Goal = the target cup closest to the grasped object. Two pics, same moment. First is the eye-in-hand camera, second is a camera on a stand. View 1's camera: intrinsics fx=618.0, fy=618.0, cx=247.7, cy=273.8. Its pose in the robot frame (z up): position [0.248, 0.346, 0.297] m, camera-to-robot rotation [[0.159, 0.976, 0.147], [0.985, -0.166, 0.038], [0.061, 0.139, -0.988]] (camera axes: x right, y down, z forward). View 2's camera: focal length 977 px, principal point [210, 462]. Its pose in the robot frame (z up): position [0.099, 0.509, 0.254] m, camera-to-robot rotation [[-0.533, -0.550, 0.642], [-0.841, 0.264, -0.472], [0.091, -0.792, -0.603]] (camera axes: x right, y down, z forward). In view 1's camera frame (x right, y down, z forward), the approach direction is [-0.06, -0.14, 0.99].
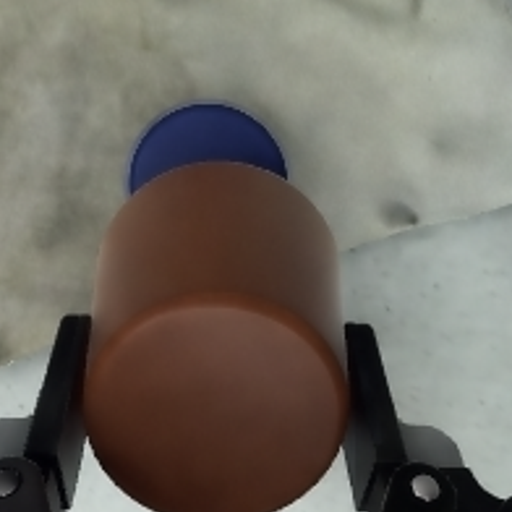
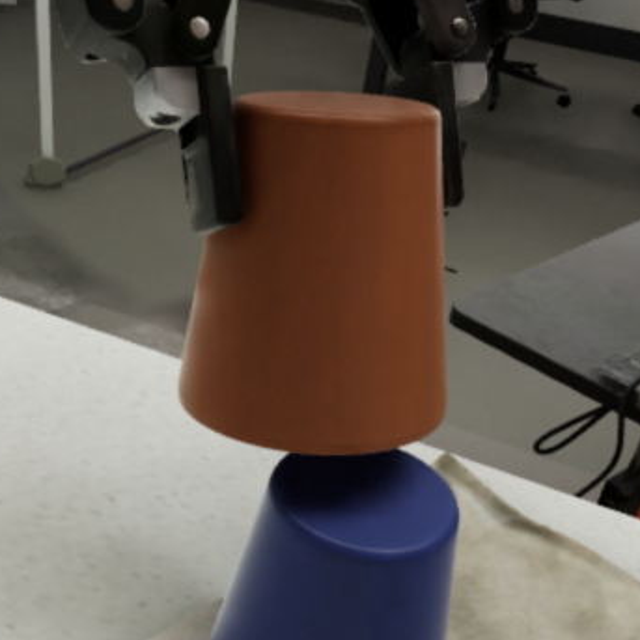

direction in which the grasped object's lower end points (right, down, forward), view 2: [-0.03, 0.89, 0.45]
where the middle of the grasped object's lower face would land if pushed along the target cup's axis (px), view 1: [219, 276]
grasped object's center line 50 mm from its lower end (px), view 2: [325, 227]

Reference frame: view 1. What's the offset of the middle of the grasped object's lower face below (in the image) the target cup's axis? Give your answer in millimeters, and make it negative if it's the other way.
+31.0

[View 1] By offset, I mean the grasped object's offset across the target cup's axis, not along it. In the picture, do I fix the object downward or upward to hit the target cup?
Fix it upward in the picture.
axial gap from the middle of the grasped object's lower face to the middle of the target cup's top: 11.7 mm
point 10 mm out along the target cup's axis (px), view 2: [372, 462]
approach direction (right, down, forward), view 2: [-0.09, 0.79, 0.60]
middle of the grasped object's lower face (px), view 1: [219, 281]
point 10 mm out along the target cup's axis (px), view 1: [208, 184]
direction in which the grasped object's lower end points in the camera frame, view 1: [-0.04, -0.33, 0.94]
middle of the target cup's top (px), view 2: [365, 490]
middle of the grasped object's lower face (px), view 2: [310, 397]
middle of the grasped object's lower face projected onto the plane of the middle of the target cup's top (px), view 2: [304, 430]
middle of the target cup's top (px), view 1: [209, 184]

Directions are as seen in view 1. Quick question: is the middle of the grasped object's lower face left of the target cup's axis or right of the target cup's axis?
right

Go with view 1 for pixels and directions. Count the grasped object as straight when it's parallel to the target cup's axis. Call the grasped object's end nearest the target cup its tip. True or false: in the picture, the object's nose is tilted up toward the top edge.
True

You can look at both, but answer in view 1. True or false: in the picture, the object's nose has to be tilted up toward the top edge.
False
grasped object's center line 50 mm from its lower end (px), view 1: [218, 349]

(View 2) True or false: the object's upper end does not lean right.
true

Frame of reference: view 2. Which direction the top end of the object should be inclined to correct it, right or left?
It should be inclined to the right.

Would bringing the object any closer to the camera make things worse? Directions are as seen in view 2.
No

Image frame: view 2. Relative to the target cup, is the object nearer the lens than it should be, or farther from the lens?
Farther
